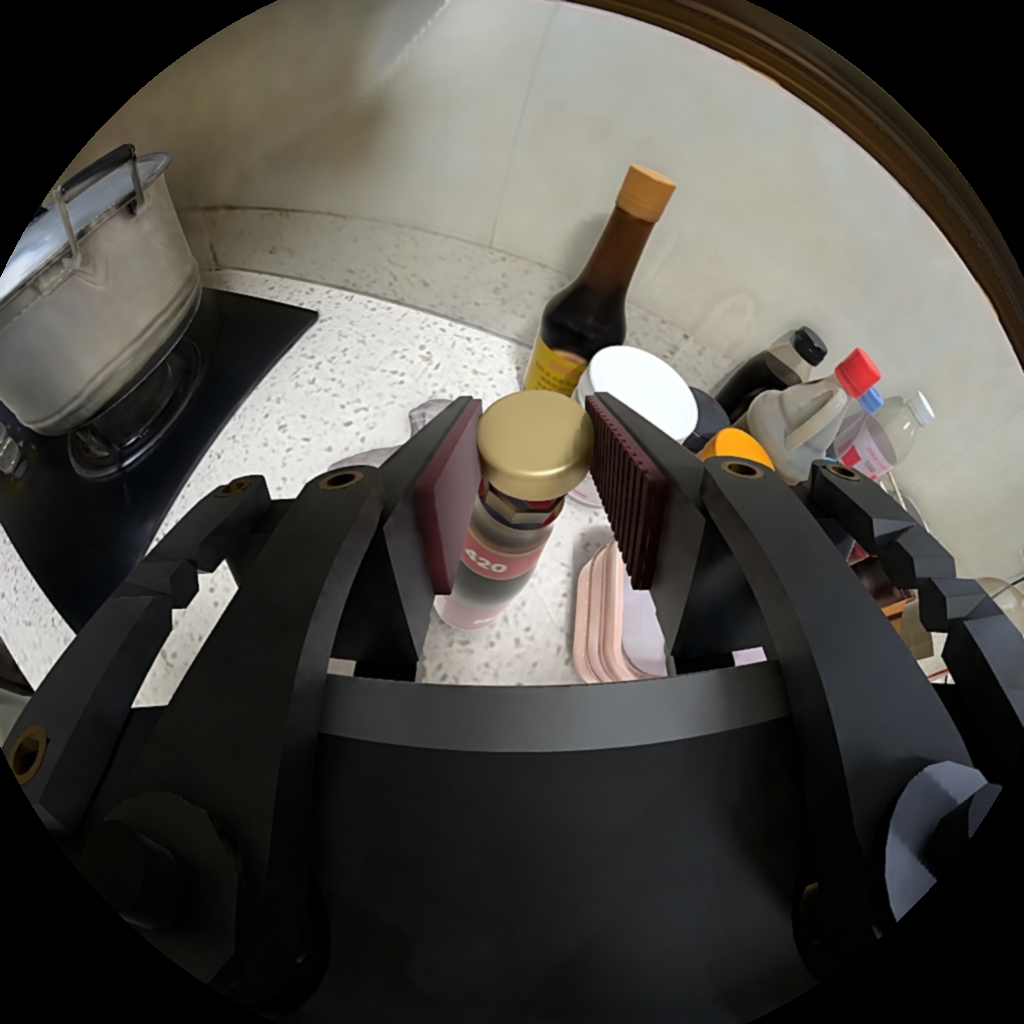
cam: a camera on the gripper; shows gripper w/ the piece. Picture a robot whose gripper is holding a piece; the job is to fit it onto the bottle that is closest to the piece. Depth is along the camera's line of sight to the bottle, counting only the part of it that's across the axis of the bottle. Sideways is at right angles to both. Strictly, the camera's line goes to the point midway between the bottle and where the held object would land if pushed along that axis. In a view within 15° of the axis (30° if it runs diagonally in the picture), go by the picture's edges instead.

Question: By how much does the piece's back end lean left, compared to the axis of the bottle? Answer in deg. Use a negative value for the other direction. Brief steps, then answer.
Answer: Lower end at (535, 454)
10 mm back along its center line: (535, 431)
If it were straight, that would be at (544, 435)
The difference has a component of 10.4 px left
At about 3.6 px/mm, that's 10.4 / 3.6 = 2.9 mm
Its back end leans asin(2.9 / 10) = 17° that way, so its lower end points right
Final answer: +17
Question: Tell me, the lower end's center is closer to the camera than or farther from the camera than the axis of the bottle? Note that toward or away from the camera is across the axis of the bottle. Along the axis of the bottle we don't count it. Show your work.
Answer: Lower end at (535, 454), bottle at (528, 475)
Gap along the axis ≈ 9.4 mm
Pushed straight on, it lands at (527, 470)
Its miss has a component of 4.3 px farther from the camera
Scale that way ≈ 2.62 px/mm
Offset = 4.3 / 2.62 = 1.6 mm
Final answer: Farther
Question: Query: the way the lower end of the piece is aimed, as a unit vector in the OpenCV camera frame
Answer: [0.06, 0.51, 0.86]
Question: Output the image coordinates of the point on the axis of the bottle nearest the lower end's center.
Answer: (536, 459)
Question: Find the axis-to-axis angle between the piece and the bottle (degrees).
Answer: 17°
